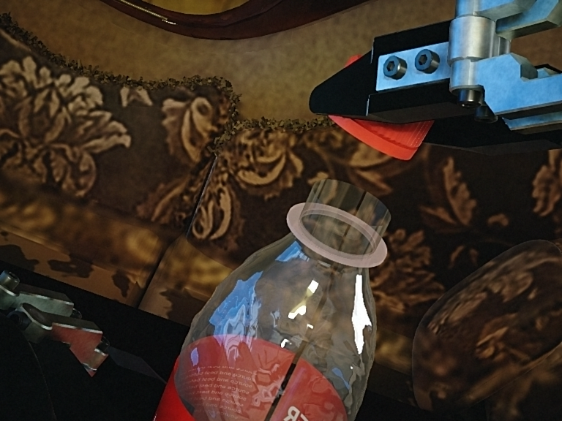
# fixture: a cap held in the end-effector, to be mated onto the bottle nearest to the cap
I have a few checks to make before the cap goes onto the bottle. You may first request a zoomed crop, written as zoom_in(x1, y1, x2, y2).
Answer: zoom_in(200, 50, 440, 290)
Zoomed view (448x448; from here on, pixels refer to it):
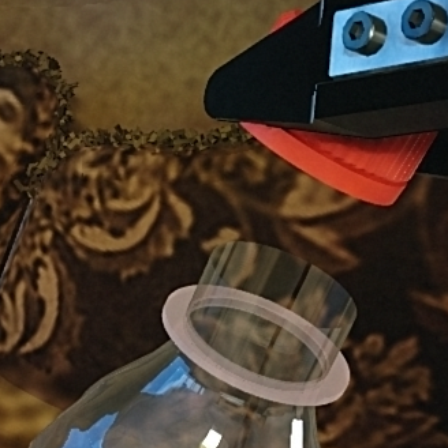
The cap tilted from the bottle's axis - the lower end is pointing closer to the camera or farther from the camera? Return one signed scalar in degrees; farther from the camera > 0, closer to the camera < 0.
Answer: -8
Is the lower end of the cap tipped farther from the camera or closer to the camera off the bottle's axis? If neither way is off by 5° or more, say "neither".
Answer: closer
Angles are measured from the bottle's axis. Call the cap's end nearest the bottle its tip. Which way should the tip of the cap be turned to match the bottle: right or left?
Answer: Right
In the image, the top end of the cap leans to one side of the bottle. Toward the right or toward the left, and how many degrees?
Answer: Toward the right, 7°
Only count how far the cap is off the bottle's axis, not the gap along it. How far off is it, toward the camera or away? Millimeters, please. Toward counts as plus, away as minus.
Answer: -5.6 mm
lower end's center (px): (311, 151)
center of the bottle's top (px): (258, 338)
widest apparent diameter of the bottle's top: 199 px
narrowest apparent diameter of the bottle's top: 86 px
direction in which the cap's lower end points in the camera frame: [-0.49, 0.81, 0.32]
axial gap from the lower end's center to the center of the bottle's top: 31.0 mm
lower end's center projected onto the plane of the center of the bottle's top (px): (238, 313)
